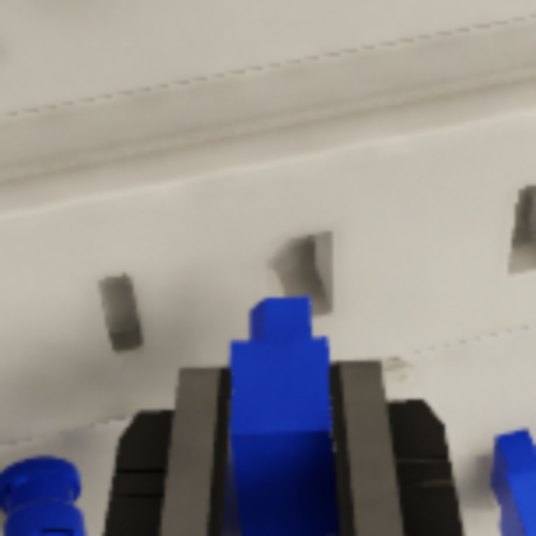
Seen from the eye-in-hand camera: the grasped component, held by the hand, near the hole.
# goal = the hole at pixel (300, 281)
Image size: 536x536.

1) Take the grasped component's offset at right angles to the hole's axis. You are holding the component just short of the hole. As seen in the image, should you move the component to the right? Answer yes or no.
Yes
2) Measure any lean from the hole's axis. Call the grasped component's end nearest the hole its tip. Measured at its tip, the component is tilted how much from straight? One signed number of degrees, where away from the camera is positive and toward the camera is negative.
+9°
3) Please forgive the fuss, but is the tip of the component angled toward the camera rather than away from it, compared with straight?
No
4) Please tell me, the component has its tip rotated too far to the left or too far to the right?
Too far to the right.
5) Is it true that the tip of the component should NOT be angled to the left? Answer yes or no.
no
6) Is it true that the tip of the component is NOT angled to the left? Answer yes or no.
yes
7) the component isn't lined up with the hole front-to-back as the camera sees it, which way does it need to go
back, away from the camera
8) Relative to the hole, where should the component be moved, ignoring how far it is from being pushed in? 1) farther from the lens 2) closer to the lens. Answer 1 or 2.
1
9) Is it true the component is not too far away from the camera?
Yes
